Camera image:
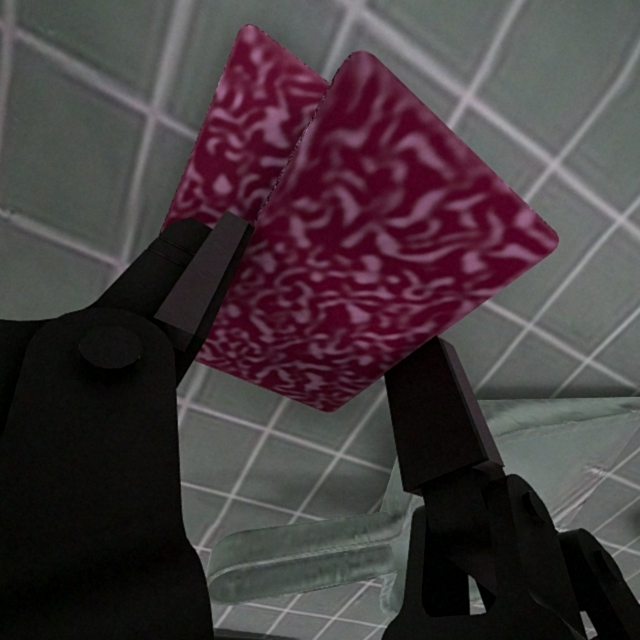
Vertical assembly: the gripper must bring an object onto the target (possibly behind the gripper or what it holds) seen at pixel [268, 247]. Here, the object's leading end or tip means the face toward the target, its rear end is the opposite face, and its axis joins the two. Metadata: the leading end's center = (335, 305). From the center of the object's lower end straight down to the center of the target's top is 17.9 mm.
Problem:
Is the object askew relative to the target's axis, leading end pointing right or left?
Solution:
right
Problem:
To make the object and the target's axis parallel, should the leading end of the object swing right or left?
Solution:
left
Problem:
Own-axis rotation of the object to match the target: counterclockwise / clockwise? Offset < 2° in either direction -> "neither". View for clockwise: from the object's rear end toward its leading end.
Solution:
neither
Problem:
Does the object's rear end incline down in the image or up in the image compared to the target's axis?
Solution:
down
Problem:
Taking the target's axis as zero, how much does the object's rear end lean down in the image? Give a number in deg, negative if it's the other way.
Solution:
18
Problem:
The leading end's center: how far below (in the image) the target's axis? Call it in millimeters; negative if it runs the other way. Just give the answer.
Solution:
12
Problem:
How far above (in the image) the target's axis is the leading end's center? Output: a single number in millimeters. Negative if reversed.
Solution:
-12
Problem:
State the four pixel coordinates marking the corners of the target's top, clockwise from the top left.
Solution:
(249, 15), (433, 165), (279, 389), (123, 319)
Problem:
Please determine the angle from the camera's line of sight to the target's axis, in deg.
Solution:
12°
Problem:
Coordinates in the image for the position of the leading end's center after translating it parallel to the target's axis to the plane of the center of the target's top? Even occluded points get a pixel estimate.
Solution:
(328, 284)
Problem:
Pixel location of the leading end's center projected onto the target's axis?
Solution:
(262, 261)
